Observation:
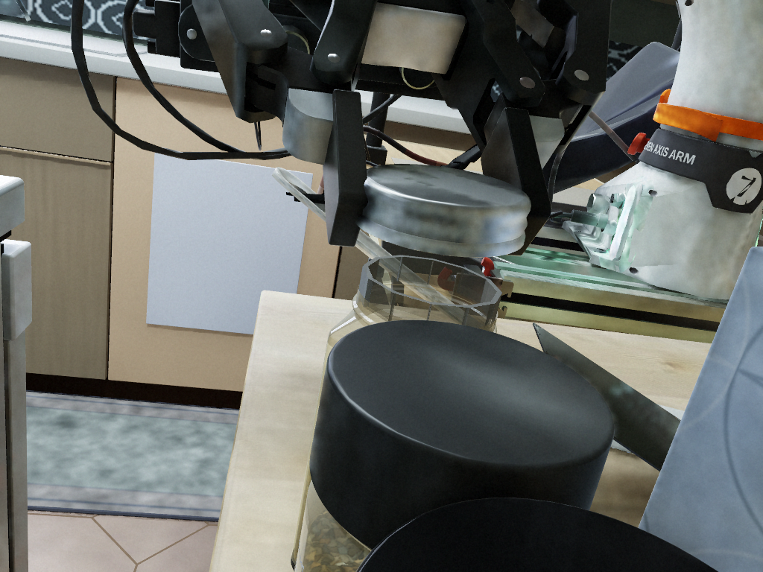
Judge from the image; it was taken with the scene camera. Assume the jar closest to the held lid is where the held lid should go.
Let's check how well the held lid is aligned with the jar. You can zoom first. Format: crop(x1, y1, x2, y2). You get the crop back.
crop(260, 70, 580, 390)
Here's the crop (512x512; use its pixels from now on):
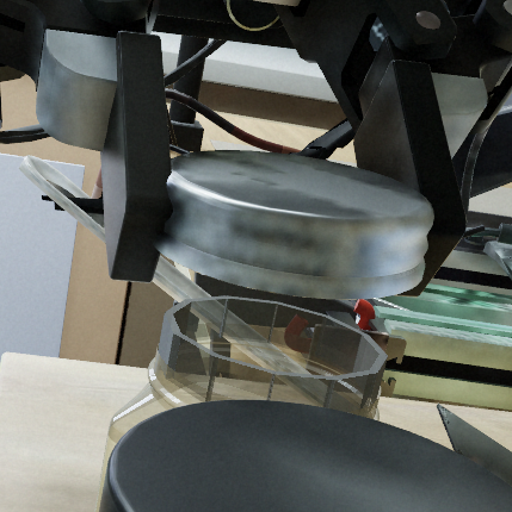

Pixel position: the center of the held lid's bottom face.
(284, 251)

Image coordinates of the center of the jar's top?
(275, 333)

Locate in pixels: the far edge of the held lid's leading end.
(292, 217)

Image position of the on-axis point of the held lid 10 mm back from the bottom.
(294, 190)

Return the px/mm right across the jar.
5.9

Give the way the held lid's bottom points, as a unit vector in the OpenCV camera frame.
[-0.12, 0.92, 0.38]

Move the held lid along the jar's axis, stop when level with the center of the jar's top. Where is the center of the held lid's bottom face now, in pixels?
(266, 339)

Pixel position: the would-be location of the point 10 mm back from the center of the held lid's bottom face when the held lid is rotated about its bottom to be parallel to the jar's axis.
(297, 190)

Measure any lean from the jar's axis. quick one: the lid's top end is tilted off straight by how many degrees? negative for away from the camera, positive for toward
+3°

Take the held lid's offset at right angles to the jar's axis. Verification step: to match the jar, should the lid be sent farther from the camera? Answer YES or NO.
YES

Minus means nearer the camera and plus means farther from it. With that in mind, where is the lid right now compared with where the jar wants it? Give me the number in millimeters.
-3.9 mm
